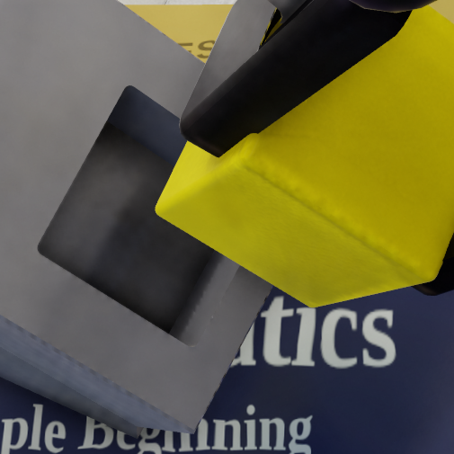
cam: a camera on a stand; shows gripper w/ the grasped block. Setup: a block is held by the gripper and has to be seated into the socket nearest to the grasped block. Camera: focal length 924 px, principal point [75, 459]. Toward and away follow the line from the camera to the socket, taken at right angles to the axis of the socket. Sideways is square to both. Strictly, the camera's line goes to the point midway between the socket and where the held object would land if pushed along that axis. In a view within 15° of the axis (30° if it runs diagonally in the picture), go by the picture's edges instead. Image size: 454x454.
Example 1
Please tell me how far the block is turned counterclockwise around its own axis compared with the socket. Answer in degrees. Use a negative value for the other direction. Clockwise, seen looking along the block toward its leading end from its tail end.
2
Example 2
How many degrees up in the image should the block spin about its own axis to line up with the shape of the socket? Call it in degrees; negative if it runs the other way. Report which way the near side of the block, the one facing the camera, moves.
2
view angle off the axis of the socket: 22°
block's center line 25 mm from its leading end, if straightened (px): [364, 134]
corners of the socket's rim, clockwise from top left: [127, 82], [281, 189], [194, 349], [34, 250]
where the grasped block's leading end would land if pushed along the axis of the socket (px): [239, 194]
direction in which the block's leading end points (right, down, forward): [-0.27, -0.04, 0.96]
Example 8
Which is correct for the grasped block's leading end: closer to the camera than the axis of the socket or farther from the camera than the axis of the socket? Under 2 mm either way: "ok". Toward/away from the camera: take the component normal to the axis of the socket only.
farther
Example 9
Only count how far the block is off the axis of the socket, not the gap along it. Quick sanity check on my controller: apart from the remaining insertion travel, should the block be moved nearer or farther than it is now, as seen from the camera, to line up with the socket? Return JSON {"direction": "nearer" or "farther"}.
{"direction": "nearer"}
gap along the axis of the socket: 13 mm
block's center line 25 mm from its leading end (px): [369, 126]
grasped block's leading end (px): [274, 177]
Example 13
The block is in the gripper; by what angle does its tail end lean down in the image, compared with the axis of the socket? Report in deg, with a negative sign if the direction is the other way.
-1
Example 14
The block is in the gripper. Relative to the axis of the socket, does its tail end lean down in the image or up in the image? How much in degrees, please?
up, 1°
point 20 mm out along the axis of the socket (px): [209, 194]
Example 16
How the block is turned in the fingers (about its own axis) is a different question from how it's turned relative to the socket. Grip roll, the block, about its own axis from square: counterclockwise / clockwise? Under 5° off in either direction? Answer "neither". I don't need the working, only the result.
neither
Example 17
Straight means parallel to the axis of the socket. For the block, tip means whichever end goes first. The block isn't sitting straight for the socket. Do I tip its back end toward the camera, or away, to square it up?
Toward
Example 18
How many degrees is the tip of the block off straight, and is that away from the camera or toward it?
2°, toward the camera
